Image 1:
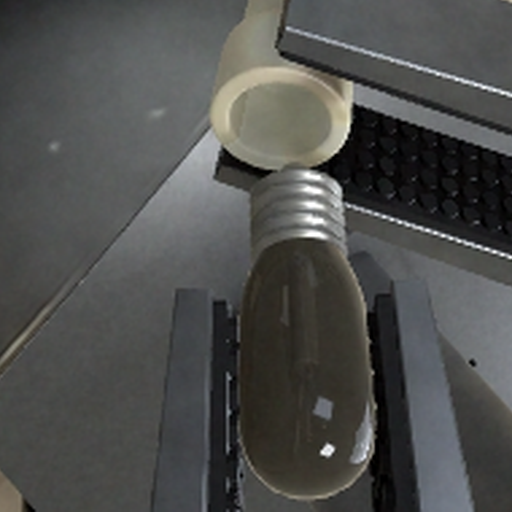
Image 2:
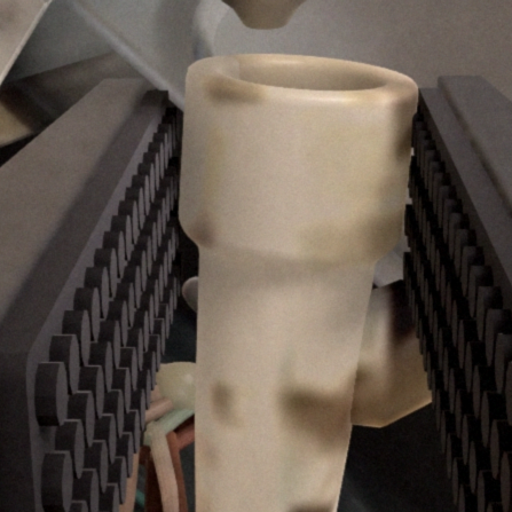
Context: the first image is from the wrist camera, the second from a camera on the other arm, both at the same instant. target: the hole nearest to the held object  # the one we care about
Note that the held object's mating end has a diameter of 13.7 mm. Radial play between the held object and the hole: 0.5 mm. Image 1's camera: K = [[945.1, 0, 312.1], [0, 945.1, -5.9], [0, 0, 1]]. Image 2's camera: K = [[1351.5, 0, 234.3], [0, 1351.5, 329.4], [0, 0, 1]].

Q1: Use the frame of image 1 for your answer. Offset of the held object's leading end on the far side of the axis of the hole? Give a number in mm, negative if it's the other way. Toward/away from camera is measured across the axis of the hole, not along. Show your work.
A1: Image 1: leading end at (294, 169), hole at (279, 123)
Image 2: leading end at (265, 25), hole at (302, 72)
Let g be the gap along the axis, d the offset away from image 1's camera, and s the offset to the right in image 1
s ≈ 3.1 mm
In image 1 it looks 6.5 mm out along the axis: 0.68 g + 0.73 d - 0.01 s = 6.5
In image 2 it looks 3.9 mm out along the axis: 0.99 g - 0.05 d - 0.16 s = 3.9
Solving: g = 4.7 mm, d = 4.6 mm
So: 4.6
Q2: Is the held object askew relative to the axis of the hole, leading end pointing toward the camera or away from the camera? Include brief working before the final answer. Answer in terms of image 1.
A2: Leading end at (294, 169)
30 mm back along its center line: (304, 361)
If it were straight, that would be at (275, 344)
The difference has a component of 17.7 px away from the camera
At about 4.76 px/mm, that's 17.7 / 4.76 = 3.7 mm
Its rear end leans asin(3.7 / 30) = 7° that way, so its leading end points toward the camera
So: Toward
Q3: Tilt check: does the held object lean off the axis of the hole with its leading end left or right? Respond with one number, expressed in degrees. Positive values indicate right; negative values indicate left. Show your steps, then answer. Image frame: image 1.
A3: Leading end at (294, 169)
30 mm back along its center line: (304, 361)
If it were straight, that would be at (275, 344)
The difference has a component of 32.1 px right
At about 7.96 px/mm, that's 32.1 / 7.96 = 4.0 mm
Its rear end leans asin(4.0 / 30) = 8° that way, so its leading end points left
So: -8
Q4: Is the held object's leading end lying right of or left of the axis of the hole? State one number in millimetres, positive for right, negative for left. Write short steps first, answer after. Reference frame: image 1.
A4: Leading end at (294, 169), hole at (279, 123)
Gap along the axis ≈ 4.6 mm
Pushed straight in, it lands at (296, 147)
Its miss has a component of 20.5 px right
Scale that way ≈ 6.54 px/mm
Offset = 20.5 / 6.54 = 3.1 mm
So: 3.1
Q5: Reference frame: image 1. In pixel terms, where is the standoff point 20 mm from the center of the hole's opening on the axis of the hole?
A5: (265, 225)
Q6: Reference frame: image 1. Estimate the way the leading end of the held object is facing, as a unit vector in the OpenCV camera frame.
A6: [-0.06, -0.68, 0.73]
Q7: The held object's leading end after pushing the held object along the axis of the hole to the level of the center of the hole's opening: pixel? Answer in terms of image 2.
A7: (261, 77)
